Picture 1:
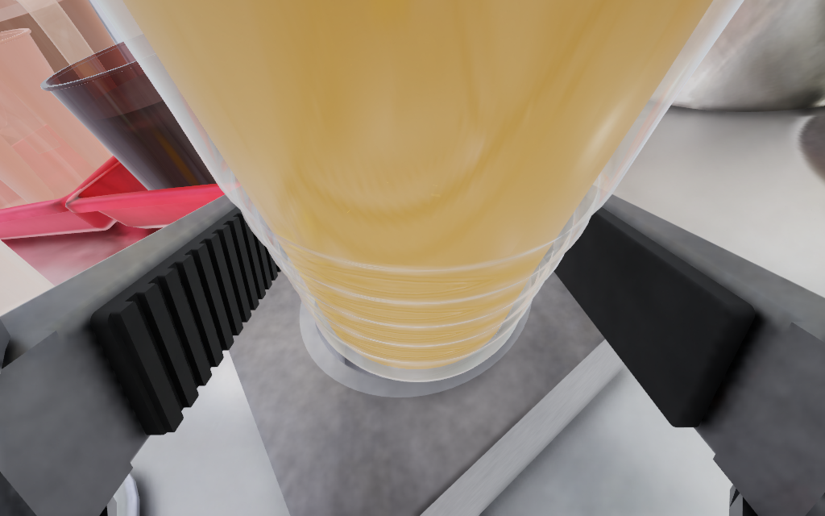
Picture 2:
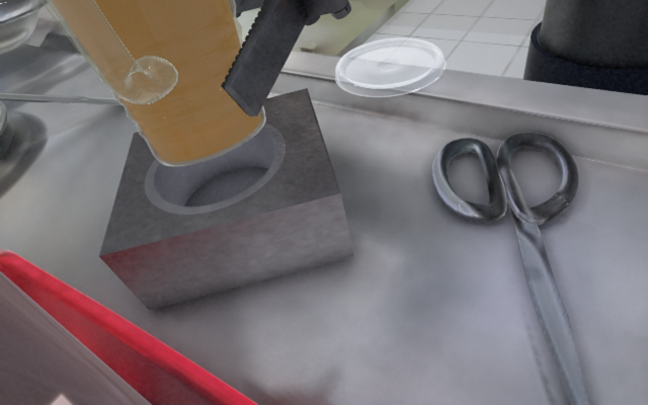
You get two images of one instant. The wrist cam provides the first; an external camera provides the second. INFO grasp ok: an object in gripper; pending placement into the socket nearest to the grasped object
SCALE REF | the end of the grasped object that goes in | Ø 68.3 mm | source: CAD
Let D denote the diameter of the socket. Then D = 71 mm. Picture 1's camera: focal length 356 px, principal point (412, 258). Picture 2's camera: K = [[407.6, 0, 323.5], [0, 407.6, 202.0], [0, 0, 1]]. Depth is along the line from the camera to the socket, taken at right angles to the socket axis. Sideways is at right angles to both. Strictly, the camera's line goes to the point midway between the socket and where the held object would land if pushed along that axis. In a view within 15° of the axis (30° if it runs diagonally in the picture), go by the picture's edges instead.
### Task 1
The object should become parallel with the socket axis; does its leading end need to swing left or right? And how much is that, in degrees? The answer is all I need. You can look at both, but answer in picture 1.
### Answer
Right, 8°
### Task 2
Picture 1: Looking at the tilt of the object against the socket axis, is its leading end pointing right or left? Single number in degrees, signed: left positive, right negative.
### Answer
8
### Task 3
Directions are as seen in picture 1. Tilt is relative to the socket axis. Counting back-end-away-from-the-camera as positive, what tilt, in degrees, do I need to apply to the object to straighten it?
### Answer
9 degrees
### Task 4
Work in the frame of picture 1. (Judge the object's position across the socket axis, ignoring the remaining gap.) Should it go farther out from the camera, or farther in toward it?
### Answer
Farther out from the camera, 8.6 mm.
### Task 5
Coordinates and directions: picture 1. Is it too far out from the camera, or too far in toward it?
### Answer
Too far in toward the camera, 8.6 mm.
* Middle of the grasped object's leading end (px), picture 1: (416, 284)
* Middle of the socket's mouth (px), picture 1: (411, 284)
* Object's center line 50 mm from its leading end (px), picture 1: (417, 149)
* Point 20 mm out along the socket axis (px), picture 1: (399, 243)
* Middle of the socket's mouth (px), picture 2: (215, 160)
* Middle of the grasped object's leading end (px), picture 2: (213, 138)
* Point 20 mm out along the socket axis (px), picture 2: (201, 131)
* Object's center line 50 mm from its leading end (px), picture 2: (171, 49)
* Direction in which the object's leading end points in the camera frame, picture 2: [0.27, 0.80, 0.53]
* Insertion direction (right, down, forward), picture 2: [0.18, 0.70, 0.70]
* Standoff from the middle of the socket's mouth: 8.8 mm
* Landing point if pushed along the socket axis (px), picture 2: (218, 151)
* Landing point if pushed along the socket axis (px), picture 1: (420, 301)
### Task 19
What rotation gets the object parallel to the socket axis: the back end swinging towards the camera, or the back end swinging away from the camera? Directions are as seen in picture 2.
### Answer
Towards
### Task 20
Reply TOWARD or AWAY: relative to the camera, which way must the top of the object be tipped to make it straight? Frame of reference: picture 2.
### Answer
TOWARD
